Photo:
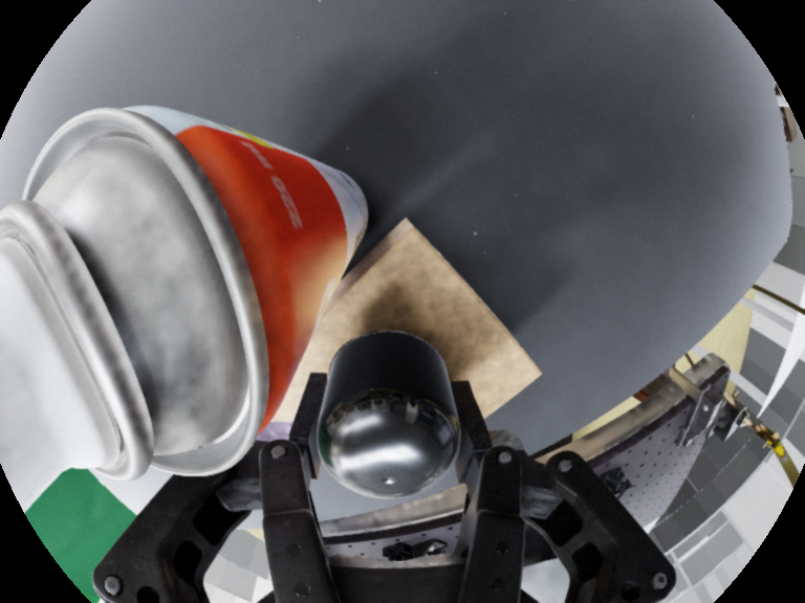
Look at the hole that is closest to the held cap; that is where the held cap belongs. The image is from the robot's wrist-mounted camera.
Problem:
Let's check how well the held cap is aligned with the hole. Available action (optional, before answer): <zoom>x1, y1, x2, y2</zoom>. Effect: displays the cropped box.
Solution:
<zoom>270, 270, 530, 530</zoom>
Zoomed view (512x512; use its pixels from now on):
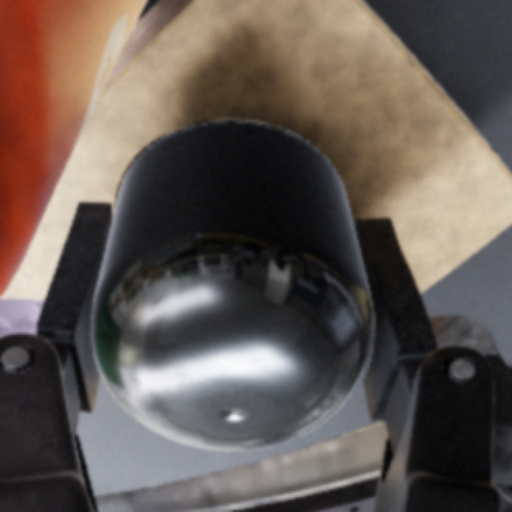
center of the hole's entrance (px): (228, 221)
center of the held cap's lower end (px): (232, 221)
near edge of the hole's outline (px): (227, 118)
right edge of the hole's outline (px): (343, 218)
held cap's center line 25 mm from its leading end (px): (232, 299)
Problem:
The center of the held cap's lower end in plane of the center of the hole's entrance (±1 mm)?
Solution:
no
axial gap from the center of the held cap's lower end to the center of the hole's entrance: 5 mm
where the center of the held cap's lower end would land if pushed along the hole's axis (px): (232, 208)
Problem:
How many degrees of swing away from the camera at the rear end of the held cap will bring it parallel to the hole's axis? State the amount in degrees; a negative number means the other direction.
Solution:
-1
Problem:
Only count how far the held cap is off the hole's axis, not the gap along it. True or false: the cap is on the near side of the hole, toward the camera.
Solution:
True
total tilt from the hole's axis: 2°
